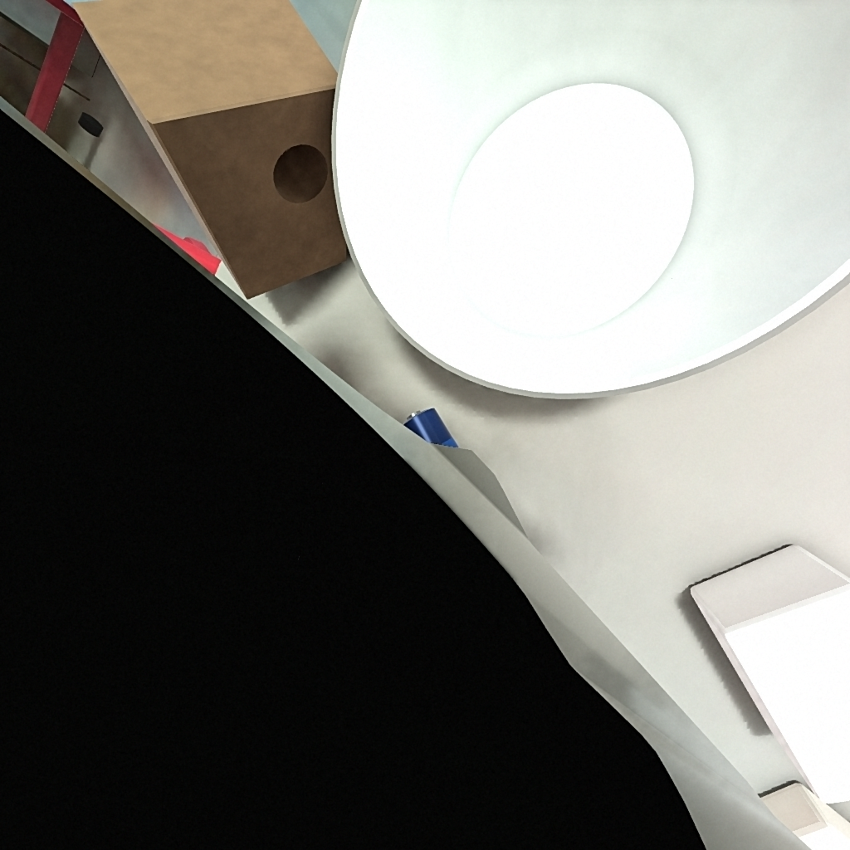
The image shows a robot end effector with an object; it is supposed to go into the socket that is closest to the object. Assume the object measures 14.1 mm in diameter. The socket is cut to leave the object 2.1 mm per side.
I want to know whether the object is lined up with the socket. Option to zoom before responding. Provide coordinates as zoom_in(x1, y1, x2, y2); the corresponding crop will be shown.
zoom_in(140, 20, 580, 460)
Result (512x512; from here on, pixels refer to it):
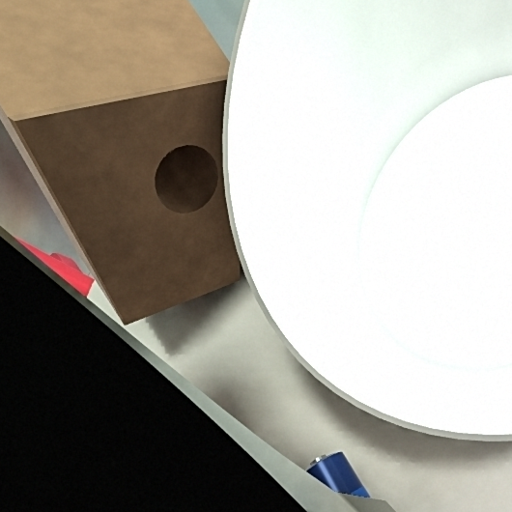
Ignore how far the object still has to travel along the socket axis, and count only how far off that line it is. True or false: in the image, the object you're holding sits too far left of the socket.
True
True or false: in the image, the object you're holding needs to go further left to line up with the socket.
False
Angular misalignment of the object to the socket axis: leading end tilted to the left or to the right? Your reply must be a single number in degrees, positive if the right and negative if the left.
1
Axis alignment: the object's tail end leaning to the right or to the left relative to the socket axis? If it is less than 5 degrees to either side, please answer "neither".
neither
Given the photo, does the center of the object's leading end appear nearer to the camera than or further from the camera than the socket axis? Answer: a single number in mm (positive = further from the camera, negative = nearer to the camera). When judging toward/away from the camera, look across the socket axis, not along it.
5.5
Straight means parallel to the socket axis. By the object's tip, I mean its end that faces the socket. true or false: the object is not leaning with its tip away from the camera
false
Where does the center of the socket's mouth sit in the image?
(187, 181)
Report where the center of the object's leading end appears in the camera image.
(317, 459)
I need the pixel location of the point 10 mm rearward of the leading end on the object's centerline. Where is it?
(336, 489)
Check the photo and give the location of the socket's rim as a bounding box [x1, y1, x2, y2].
[154, 144, 218, 213]
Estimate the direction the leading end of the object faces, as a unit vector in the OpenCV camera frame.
[-0.52, -0.84, 0.12]
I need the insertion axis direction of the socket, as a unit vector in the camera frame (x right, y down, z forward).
[-0.55, -0.84, 0.02]
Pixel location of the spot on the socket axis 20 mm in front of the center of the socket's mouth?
(227, 242)
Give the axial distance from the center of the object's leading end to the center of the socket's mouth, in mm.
82.3 mm
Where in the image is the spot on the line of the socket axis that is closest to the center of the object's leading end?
(353, 434)
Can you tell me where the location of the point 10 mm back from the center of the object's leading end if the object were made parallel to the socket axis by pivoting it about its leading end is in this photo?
(336, 488)
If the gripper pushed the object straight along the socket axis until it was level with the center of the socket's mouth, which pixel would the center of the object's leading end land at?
(163, 221)
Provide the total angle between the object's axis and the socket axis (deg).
5 degrees
